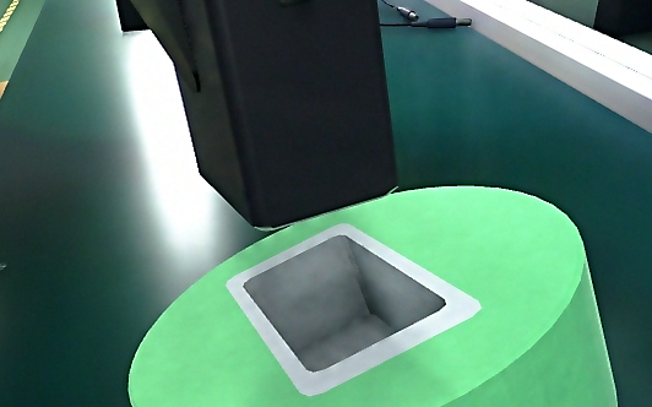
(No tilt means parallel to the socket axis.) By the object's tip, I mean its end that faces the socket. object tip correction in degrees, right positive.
11

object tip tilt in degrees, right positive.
-11

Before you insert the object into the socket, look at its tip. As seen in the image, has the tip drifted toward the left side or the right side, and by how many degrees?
The left side, 11 degrees
